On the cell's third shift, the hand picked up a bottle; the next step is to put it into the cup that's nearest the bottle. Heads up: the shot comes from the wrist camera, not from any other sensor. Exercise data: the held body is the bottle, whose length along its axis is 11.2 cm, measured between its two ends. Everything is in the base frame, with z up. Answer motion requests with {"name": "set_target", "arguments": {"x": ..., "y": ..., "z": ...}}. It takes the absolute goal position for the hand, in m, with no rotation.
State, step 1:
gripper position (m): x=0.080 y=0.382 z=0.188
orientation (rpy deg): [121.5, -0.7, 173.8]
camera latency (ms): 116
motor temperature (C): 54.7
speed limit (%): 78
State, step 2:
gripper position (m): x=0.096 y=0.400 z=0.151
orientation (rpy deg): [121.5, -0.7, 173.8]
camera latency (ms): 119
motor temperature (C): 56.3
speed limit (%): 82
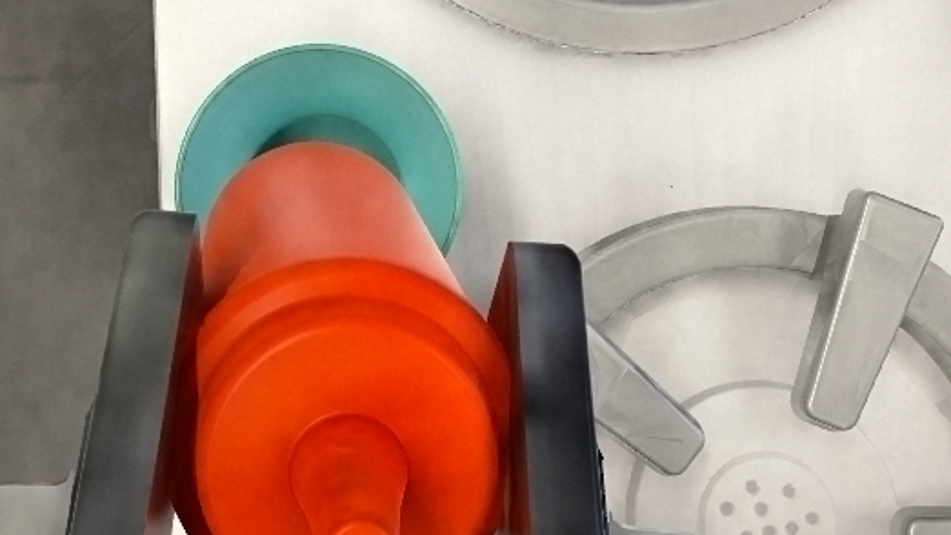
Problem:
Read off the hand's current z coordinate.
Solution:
0.151
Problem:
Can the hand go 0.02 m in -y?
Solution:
{"name": "set_target", "arguments": {"x": 0.096, "y": 0.380, "z": 0.151}}
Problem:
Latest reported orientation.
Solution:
[121.5, -0.7, 173.8]
